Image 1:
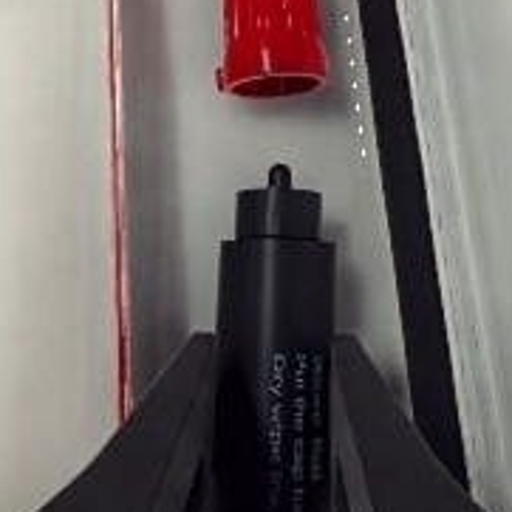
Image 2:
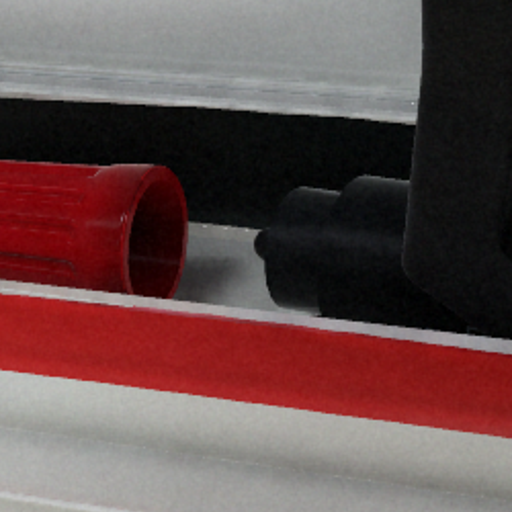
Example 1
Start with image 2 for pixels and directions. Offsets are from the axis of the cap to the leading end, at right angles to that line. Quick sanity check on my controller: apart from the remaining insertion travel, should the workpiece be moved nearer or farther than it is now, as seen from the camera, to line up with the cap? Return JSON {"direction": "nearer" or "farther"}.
{"direction": "farther"}
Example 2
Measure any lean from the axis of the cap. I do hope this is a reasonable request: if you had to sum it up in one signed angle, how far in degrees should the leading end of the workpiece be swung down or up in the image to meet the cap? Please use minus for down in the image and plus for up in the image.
-2.8°
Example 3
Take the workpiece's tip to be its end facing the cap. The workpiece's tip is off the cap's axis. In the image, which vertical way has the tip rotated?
Up
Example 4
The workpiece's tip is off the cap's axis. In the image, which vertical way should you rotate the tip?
Down
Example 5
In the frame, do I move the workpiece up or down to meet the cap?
down
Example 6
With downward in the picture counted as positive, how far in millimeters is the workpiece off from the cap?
-1 mm
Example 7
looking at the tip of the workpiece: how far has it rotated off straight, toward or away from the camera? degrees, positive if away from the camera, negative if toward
+6.2°
